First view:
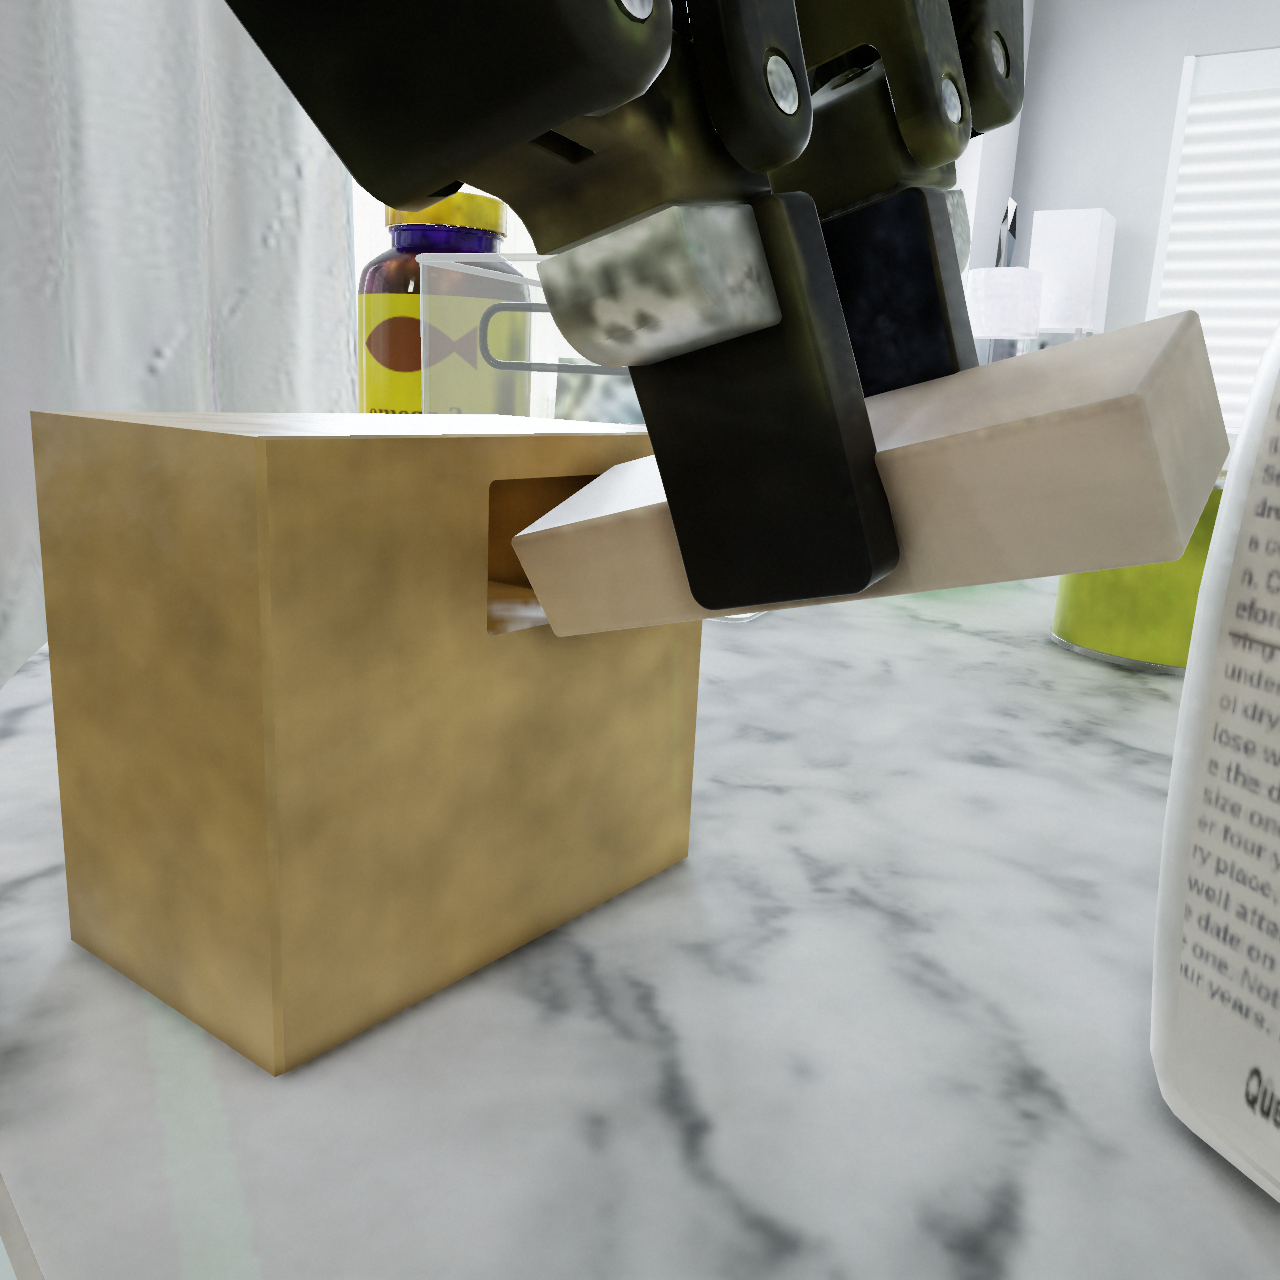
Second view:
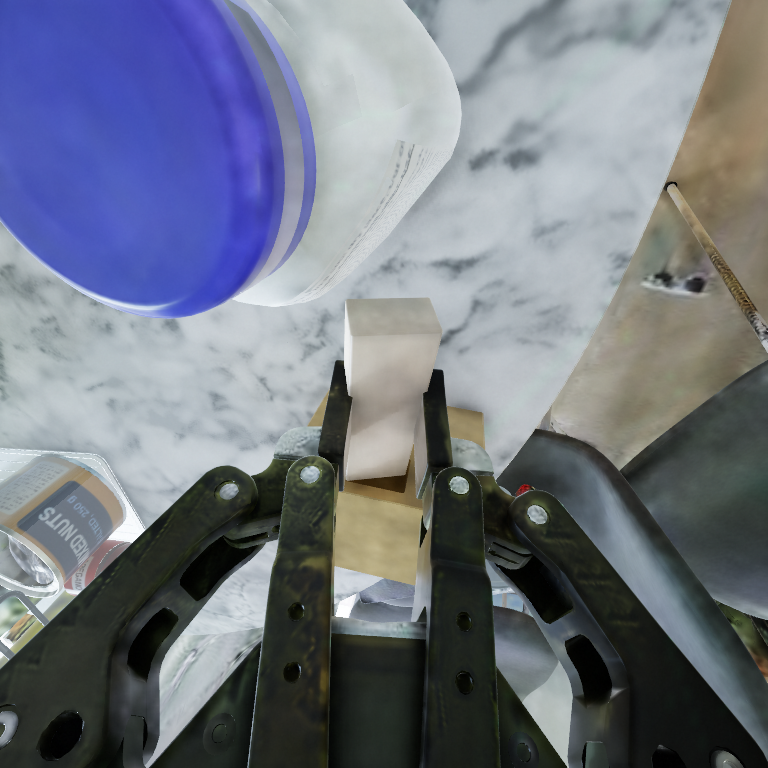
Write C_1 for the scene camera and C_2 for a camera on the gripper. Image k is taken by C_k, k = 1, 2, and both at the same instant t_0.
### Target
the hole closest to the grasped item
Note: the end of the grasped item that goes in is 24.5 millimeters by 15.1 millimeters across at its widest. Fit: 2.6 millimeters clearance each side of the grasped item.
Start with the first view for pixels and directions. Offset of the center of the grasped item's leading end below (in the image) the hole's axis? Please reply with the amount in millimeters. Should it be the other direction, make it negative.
-0.6
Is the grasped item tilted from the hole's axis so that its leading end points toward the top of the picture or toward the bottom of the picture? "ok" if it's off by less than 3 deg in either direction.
down
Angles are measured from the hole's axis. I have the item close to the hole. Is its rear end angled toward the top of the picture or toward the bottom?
Top
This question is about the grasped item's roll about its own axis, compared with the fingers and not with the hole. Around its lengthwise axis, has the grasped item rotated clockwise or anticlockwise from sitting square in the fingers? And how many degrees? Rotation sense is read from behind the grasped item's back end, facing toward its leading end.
11 deg anticlockwise
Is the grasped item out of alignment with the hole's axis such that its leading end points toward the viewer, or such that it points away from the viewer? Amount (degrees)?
6 deg away
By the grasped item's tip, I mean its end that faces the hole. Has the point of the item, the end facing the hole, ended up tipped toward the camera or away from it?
Away from it
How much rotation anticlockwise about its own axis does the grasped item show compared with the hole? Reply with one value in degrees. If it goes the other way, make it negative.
21
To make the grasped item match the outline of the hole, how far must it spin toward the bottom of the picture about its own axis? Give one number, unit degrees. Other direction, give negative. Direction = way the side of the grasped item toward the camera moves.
-21
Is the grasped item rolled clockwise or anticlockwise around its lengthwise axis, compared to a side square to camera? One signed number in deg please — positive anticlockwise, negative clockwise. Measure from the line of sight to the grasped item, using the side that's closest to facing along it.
19
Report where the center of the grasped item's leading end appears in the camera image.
x=584, y=548
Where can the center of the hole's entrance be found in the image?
x=564, y=549
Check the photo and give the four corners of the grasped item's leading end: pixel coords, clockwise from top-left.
x=506, y=540, x=613, y=464, x=653, y=555, x=554, y=639
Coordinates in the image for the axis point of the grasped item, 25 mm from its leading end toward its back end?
x=731, y=518
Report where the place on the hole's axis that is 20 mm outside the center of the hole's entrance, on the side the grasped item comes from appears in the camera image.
x=682, y=569
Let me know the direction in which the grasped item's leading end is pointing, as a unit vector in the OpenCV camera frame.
[-0.75, 0.09, 0.66]
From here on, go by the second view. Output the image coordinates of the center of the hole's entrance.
x=373, y=468
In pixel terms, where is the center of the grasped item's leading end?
x=373, y=462
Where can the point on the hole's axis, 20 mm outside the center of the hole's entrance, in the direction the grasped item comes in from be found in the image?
x=377, y=431
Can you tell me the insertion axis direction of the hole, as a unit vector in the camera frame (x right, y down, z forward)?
[-0.10, 0.85, 0.52]
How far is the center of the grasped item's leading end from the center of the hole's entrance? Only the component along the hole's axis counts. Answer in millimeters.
3.6 mm
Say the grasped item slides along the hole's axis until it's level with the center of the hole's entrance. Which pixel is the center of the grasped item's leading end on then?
x=372, y=469
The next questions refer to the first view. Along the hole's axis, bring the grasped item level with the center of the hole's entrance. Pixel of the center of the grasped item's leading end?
x=564, y=545
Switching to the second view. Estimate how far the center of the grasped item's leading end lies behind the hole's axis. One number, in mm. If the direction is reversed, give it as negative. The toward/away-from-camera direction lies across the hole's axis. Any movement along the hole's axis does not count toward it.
-0.6
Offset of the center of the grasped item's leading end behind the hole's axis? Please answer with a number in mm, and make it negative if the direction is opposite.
-0.6
